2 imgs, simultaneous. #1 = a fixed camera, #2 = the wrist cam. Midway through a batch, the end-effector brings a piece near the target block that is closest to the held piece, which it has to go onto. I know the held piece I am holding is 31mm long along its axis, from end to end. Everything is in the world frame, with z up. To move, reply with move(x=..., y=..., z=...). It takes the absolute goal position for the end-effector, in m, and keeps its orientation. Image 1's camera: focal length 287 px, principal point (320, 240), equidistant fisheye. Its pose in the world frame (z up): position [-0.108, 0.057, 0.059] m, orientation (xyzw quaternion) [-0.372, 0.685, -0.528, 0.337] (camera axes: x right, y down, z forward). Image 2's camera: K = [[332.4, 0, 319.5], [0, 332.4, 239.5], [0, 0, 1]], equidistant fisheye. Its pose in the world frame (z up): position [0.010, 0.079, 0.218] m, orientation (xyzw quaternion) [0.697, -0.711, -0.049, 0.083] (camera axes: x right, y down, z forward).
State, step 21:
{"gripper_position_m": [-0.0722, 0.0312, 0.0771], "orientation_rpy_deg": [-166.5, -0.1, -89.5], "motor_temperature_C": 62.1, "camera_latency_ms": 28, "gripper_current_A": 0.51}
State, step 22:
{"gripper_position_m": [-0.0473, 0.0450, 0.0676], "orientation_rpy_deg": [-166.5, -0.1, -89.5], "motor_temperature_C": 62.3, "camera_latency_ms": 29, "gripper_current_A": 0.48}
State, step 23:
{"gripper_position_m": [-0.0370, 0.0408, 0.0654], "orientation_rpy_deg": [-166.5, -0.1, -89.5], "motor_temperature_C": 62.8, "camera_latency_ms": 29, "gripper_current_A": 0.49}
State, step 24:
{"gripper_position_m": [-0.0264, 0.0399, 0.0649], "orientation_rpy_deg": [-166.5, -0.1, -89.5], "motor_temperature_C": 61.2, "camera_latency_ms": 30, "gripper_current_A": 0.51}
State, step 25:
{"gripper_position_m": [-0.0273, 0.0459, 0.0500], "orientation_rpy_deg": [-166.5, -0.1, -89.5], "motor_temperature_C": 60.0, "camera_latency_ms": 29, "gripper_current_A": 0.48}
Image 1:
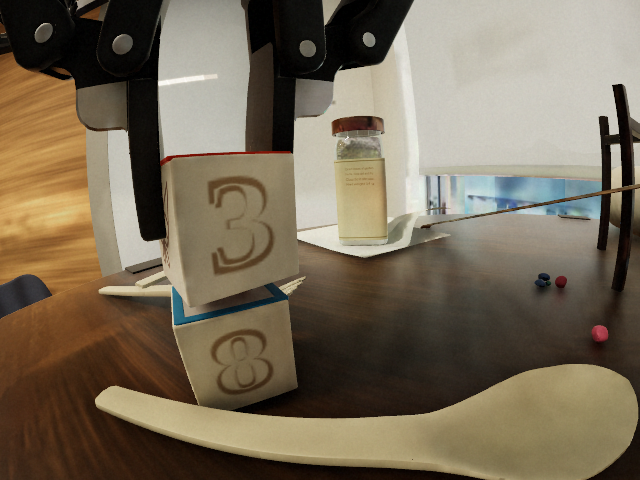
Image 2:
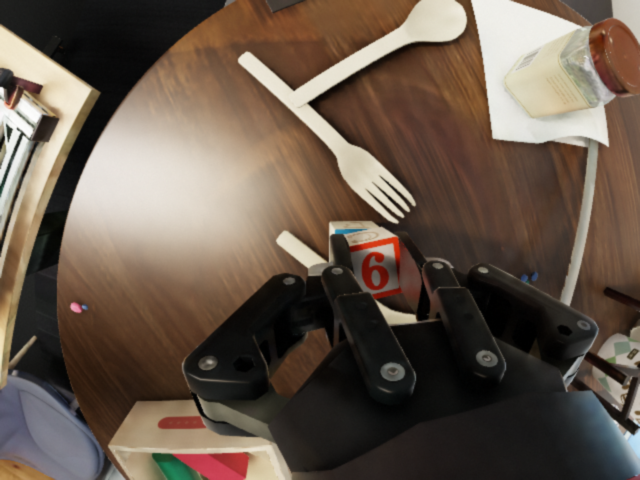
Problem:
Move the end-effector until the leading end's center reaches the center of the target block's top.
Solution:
move(x=-0.0263, y=0.0474, z=0.0455)
